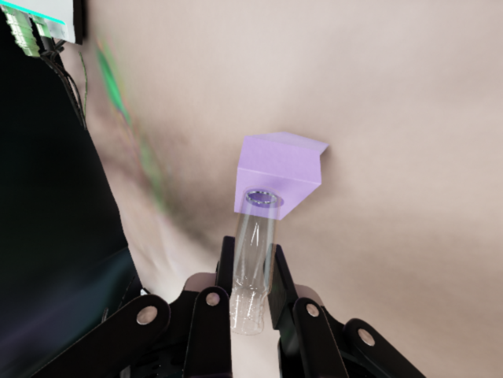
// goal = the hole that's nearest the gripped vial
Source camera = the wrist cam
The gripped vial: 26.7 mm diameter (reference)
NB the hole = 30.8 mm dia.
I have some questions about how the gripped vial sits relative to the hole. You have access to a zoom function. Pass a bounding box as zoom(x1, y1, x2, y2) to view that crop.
zoom(100, 68, 410, 378)
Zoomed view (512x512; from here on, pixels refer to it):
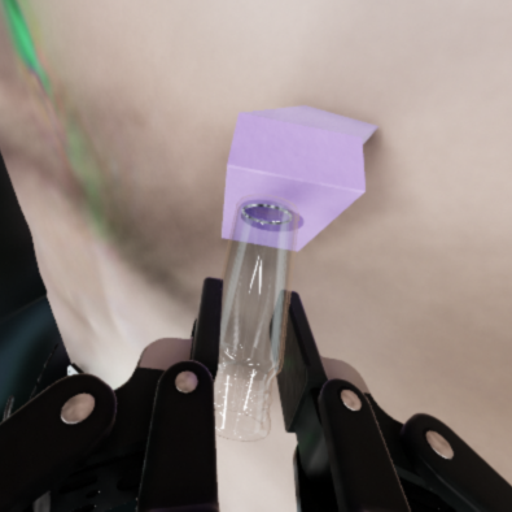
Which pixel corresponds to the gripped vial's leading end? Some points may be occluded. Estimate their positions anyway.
(268, 206)
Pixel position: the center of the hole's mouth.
(272, 220)
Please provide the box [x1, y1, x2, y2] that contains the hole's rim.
[240, 205, 304, 231]
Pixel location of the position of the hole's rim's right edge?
(303, 224)
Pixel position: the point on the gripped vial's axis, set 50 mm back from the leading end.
(247, 336)
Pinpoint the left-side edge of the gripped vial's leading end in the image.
(238, 201)
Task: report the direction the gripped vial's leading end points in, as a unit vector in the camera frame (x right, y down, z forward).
[0.18, -0.91, 0.38]
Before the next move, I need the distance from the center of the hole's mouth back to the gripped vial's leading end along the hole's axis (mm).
1 mm
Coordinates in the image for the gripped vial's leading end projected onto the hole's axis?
(271, 222)
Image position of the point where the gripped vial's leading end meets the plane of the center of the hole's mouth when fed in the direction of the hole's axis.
(268, 203)
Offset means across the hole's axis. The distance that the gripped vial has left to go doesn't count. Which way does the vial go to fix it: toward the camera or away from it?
Away from the camera, 17 mm.
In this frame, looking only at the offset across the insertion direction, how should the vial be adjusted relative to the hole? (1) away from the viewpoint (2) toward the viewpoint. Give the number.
1
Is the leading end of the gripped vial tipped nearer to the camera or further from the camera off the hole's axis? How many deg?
nearer, 4°
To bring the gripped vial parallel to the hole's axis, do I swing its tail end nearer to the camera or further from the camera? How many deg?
nearer, 4°
